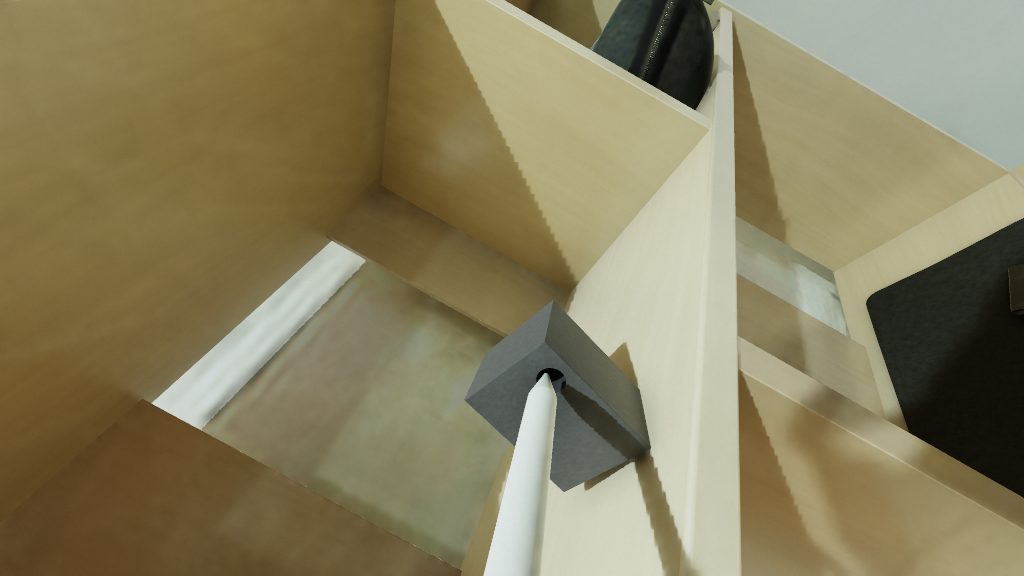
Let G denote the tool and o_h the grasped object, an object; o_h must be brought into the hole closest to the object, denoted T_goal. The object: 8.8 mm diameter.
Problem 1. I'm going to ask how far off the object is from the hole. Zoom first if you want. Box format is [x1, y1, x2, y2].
[490, 320, 610, 440]
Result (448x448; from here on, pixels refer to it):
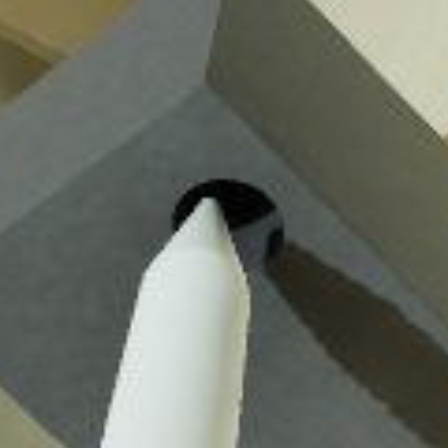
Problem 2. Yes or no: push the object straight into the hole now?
No. Tilt the object's rear end 10.2° away from the viewer, pivoting on its leading end. Shift the object 2 mm to the right and 3 mm away from the viewer. Then push it straight in.
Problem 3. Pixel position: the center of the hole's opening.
(228, 226)
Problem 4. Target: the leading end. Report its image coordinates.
(210, 204)
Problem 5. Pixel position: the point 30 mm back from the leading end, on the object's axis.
(179, 388)
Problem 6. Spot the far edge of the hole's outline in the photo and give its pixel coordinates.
(220, 271)
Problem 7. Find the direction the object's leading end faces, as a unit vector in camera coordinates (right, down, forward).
[0.16, -0.22, 0.96]
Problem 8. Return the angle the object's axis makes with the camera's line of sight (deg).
26.0°
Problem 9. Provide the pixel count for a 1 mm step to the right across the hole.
10.7
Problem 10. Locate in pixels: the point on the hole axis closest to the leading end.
(226, 235)
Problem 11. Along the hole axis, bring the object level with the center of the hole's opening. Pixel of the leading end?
(212, 196)
